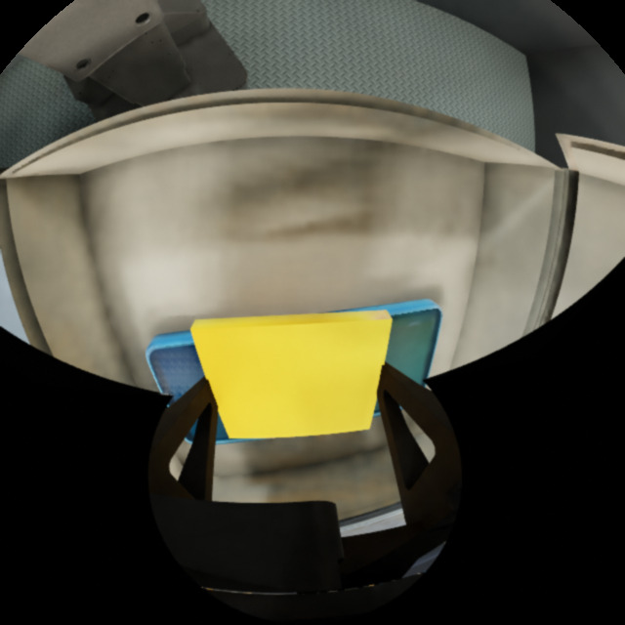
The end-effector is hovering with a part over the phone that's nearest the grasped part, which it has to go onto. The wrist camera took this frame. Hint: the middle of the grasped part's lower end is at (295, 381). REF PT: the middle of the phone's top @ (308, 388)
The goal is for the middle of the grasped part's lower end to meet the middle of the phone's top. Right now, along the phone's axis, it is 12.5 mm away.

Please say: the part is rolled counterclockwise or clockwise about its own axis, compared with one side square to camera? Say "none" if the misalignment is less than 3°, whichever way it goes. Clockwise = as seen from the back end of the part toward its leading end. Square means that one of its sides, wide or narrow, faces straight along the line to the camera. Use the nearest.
none
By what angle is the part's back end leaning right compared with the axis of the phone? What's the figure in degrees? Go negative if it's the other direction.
-8
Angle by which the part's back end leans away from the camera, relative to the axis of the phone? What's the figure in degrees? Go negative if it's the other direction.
2
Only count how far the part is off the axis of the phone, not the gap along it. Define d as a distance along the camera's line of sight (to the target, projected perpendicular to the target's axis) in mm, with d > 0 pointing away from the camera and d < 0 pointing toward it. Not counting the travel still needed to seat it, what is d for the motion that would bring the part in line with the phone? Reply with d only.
19.4
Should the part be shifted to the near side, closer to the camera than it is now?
No
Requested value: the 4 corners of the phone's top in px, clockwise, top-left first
(139, 346), (446, 304), (421, 405), (188, 448)
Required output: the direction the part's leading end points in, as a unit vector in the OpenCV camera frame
[-0.09, -0.50, 0.86]
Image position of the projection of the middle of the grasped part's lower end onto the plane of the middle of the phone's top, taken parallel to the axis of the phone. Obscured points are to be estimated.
(291, 366)
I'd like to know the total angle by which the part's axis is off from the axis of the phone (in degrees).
9
